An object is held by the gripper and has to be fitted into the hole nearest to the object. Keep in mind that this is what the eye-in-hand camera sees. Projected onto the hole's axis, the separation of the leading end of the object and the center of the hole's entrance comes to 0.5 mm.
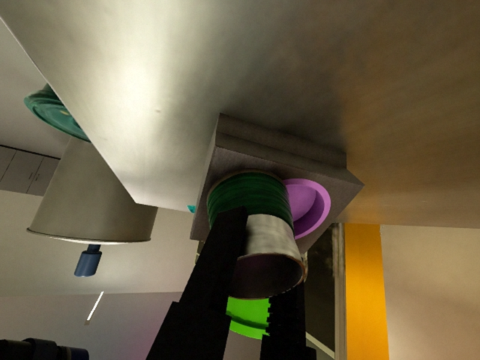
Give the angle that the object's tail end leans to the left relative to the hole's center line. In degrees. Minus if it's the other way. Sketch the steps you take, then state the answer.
Leading end at (247, 202)
50 mm back along its center line: (258, 272)
If it were straight, that would be at (260, 272)
The difference has a component of 1.7 px to the left
At about 2.07 px/mm, that's 1.7 / 2.07 = 0.8 mm
Its tail end leans asin(0.8 / 50) = 1° that way, so its leading end points to the right
Answer: 1

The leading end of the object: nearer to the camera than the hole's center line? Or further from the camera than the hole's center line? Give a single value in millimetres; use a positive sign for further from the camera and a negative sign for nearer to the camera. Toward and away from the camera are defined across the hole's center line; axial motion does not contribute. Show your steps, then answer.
Leading end at (247, 202), hole at (286, 215)
Gap along the axis ≈ 0.5 mm
Pushed straight in, it lands at (247, 201)
Its miss has a component of 23.6 px nearer to the camera
Scale that way ≈ 0.94 px/mm
Offset = 23.6 / 0.94 = 25.1 mm
Answer: -25.1
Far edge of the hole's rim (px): (291, 237)
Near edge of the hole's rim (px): (279, 186)
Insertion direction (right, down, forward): [-0.08, -0.57, 0.82]
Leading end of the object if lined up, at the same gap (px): (286, 215)
